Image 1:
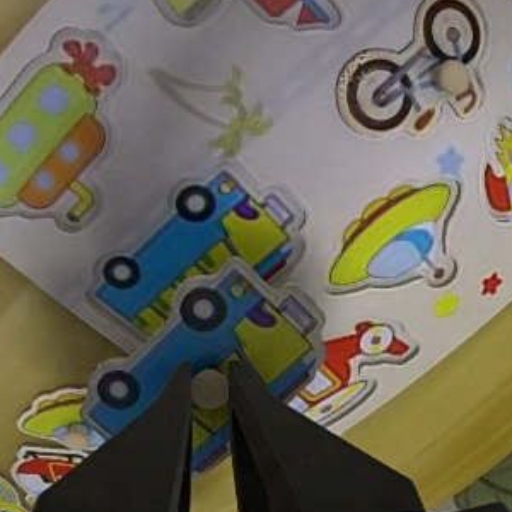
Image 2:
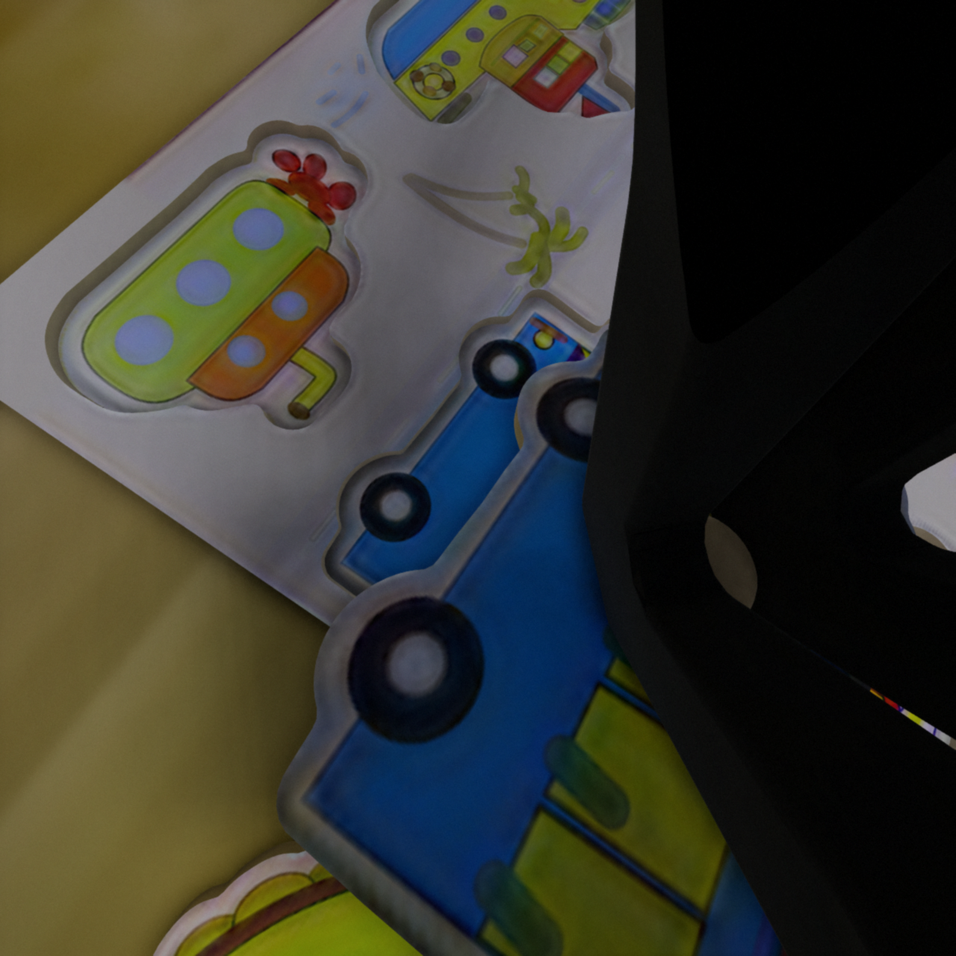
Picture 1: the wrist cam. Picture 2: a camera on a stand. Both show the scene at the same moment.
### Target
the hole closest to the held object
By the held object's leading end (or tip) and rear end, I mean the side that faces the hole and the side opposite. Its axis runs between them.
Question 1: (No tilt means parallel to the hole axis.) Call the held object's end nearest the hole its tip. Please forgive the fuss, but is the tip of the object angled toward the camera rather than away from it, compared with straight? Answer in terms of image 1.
No
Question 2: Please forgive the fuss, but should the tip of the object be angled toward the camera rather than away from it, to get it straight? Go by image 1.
Yes
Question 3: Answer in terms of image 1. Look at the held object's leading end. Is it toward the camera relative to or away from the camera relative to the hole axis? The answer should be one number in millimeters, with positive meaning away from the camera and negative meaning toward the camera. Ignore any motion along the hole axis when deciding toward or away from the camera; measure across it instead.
22.0
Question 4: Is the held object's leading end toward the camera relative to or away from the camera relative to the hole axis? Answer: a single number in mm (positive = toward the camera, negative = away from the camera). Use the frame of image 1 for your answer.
-22.0
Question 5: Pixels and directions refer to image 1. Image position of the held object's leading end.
(206, 373)
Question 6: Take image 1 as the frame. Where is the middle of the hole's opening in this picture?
(199, 265)
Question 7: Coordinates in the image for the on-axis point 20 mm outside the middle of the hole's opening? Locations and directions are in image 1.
(202, 292)
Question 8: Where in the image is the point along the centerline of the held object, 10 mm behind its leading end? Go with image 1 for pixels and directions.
(208, 386)
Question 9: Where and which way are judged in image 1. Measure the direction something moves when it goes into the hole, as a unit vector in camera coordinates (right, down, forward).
[-0.06, -0.47, 0.88]
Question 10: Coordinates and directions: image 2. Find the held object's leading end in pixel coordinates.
(643, 581)
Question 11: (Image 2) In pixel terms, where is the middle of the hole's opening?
(533, 462)
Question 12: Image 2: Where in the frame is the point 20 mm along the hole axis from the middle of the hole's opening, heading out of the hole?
(564, 435)
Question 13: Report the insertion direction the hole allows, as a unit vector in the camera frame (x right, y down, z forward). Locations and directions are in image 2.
[-0.13, 0.18, 0.98]
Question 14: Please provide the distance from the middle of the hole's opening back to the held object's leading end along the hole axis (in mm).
32.3 mm
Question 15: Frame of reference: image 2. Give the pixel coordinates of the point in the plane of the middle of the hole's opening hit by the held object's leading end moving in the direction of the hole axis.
(560, 573)
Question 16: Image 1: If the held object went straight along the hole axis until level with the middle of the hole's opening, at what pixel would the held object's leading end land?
(201, 318)
